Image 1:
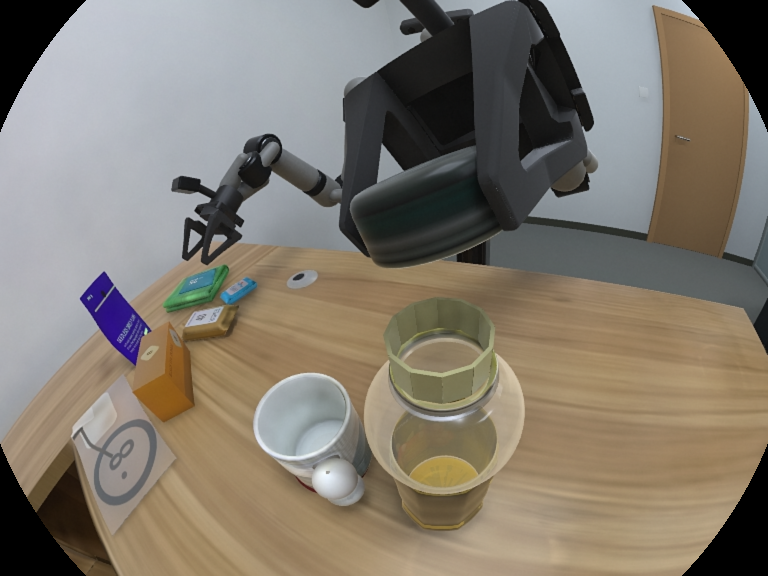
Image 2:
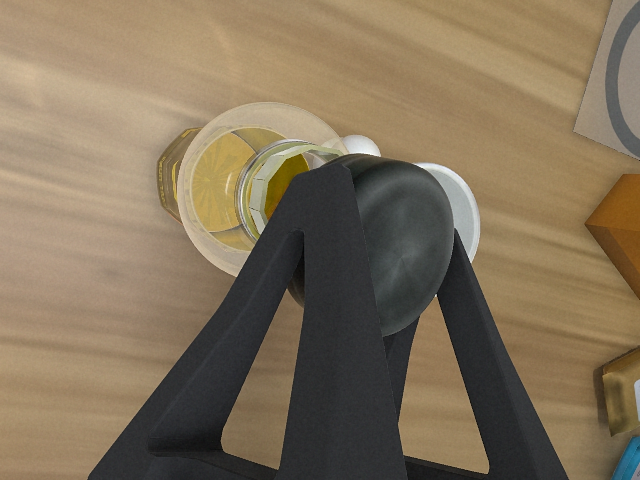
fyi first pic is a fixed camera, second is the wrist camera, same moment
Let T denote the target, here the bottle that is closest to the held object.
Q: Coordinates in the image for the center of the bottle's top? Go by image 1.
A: (439, 331)
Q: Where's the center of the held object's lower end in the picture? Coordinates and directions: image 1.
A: (444, 230)
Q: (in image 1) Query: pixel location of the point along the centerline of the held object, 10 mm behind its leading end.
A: (430, 195)
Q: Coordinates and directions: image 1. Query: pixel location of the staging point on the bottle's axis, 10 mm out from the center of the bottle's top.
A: (437, 307)
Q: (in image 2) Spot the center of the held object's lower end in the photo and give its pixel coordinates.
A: (348, 237)
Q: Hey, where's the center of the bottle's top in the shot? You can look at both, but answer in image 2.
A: (316, 203)
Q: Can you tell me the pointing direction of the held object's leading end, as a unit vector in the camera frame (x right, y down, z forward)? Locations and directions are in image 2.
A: [-0.60, -0.24, 0.76]
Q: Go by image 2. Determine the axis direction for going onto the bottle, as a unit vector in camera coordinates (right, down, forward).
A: [-0.35, -0.14, 0.93]
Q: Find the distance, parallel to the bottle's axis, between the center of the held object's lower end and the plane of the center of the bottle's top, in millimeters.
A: 31.6 mm
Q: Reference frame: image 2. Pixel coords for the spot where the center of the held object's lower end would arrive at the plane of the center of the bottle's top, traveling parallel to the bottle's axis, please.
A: (306, 223)
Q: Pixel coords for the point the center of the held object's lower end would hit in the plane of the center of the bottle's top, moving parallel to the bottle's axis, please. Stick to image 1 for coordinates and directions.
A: (449, 318)
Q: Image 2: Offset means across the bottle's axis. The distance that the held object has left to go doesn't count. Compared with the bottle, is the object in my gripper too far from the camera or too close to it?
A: It's too close to the camera.
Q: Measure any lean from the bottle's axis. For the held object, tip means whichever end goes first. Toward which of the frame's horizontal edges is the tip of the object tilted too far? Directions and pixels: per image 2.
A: Toward the top edge
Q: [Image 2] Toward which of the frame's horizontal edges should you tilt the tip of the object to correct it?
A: Toward the bottom edge
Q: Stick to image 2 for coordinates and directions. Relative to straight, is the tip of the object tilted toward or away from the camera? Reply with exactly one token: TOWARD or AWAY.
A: TOWARD
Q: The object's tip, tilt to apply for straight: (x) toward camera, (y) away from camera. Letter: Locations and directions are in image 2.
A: y
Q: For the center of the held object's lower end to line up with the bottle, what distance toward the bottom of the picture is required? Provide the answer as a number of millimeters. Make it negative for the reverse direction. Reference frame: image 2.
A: -6.5
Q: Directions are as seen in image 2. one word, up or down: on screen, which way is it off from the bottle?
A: down
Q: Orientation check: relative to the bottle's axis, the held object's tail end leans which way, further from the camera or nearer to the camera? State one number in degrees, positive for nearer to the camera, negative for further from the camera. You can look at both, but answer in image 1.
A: -9
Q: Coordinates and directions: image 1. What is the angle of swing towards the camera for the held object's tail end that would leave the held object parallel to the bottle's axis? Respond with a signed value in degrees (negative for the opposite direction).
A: 9
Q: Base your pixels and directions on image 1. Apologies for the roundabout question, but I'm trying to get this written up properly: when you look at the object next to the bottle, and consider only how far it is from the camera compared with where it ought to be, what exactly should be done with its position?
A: Move it closer to the camera
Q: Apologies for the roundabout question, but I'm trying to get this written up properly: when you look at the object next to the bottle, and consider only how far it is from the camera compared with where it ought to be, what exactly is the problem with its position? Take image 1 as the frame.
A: It's too far from the camera
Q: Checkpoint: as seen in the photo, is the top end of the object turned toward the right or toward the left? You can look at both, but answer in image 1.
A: left
